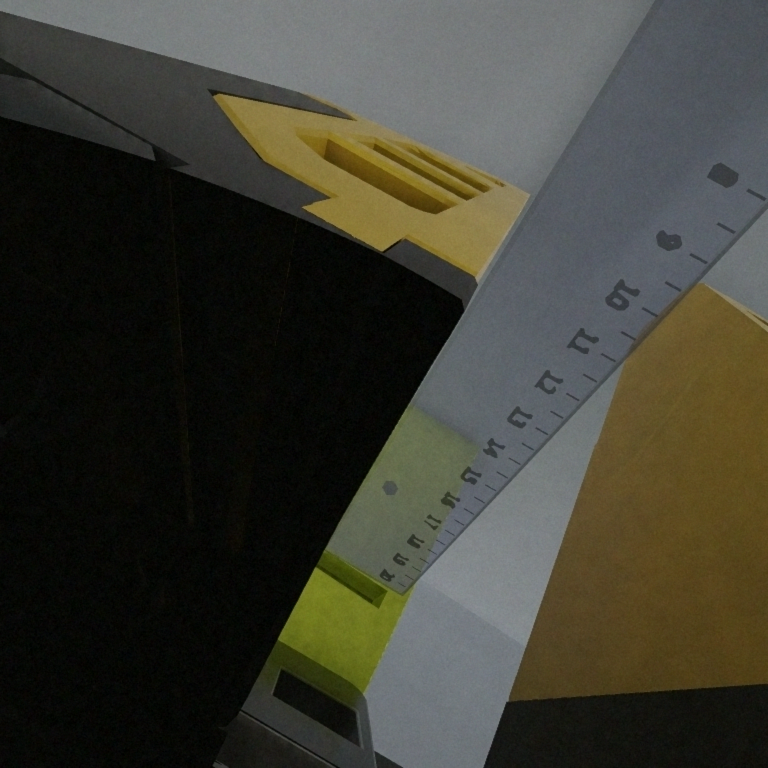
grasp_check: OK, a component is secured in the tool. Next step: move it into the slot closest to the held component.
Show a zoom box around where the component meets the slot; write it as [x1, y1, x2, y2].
[170, 310, 540, 680]
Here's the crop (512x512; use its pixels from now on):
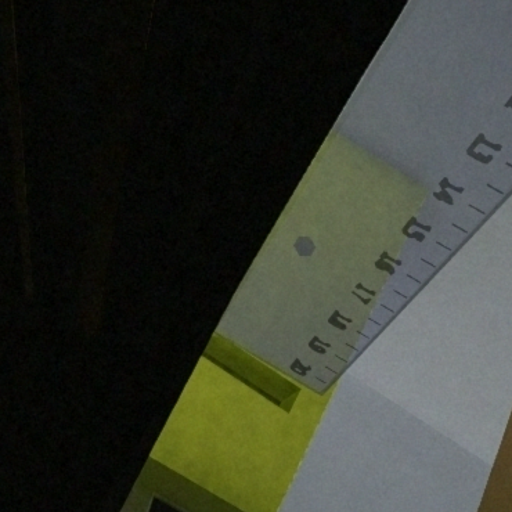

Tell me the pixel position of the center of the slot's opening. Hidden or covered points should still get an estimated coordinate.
(237, 362)

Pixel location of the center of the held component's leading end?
(267, 360)

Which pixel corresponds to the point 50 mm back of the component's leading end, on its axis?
(370, 225)

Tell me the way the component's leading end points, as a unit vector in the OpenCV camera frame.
[-0.37, 0.69, 0.62]

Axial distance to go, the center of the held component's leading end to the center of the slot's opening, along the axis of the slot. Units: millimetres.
15.6 mm

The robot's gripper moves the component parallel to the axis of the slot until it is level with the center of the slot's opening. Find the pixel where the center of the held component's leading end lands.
(252, 374)

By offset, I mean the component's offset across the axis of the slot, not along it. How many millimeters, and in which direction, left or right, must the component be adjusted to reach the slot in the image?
3.6 mm, left

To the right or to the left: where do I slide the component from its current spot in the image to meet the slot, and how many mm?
To the left, 3.6 mm

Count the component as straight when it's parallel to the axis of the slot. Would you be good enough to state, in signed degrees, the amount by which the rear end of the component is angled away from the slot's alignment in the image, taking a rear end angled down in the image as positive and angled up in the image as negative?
-14.3°

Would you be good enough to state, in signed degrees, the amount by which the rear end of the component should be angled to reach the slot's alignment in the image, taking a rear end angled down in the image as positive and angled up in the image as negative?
+14.3°

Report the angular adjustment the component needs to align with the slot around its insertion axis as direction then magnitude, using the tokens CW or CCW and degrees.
CW 2.9

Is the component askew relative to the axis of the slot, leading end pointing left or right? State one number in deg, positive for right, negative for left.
-7.2

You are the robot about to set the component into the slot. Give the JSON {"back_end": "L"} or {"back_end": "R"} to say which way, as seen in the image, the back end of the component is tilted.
{"back_end": "R"}

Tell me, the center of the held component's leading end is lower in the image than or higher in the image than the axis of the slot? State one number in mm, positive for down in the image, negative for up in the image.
+2.3
